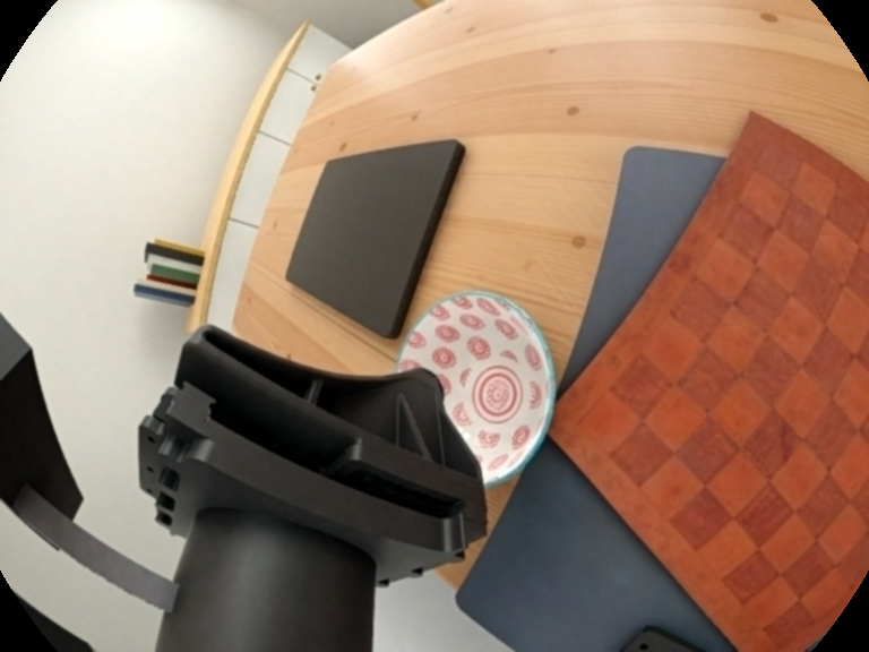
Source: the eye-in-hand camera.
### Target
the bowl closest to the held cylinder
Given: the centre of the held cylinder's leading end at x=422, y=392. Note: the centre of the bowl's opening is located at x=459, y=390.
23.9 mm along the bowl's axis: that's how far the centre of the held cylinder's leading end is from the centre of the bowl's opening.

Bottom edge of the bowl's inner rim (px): x=456, y=483
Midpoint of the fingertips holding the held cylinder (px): x=407, y=393
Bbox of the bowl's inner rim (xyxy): [395, 296, 549, 484]
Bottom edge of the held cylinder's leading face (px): x=425, y=416
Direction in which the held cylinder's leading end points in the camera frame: [0.48, -0.09, 0.87]
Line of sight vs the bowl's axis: 37 degrees
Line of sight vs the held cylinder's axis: 35 degrees
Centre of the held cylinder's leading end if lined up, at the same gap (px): x=433, y=389
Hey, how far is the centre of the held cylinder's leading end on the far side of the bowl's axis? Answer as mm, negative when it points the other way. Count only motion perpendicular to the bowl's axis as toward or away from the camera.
8.0
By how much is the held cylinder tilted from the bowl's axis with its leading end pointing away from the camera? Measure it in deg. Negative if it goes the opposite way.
12
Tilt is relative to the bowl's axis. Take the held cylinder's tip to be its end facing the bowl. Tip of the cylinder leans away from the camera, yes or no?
Yes
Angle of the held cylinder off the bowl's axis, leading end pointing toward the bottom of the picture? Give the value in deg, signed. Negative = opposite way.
-15
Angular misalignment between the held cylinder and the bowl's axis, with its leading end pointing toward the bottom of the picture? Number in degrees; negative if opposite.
-15
